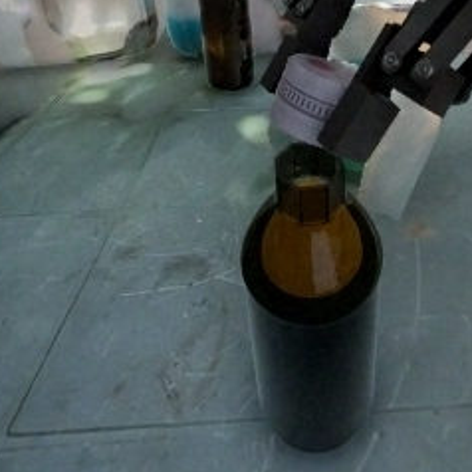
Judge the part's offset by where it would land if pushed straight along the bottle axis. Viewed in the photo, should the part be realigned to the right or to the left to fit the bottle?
Left
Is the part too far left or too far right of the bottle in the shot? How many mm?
Right, 1.4 mm
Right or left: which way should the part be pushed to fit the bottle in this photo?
It should be pushed to the left.
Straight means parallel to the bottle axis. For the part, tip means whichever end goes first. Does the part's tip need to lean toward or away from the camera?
It needs to lean away from the camera.
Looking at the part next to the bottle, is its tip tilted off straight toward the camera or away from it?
Its tip is tilted off toward the camera.
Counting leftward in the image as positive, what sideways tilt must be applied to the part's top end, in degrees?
22°
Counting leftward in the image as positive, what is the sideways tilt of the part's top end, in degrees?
-22°
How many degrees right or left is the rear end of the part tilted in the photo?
22° right.
